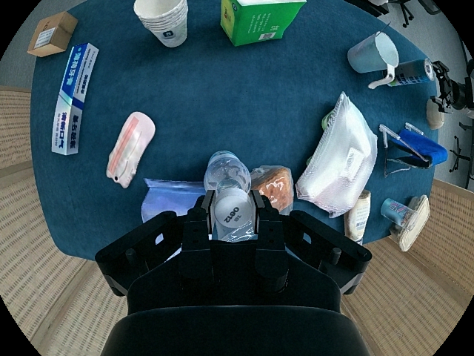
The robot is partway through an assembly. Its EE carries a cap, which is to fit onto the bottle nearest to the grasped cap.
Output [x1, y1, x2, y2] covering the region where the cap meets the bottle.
[170, 160, 270, 260]
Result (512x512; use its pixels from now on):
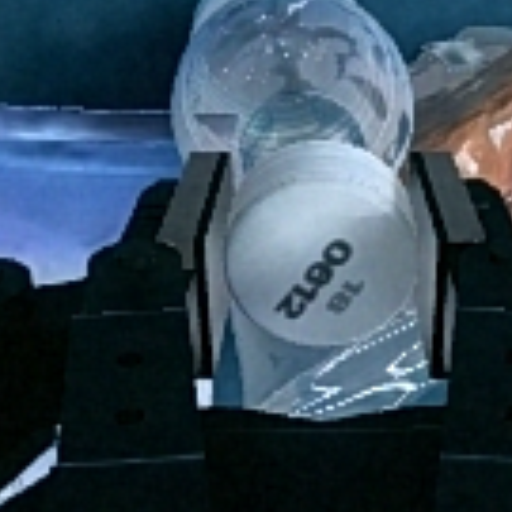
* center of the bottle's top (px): (308, 176)
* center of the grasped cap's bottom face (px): (320, 221)
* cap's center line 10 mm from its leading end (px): (321, 249)
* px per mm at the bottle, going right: 5.2
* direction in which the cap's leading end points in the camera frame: [-0.03, -0.33, 0.94]
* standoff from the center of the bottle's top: 23 mm
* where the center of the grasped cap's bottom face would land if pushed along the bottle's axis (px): (309, 175)
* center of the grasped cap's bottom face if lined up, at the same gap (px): (319, 222)
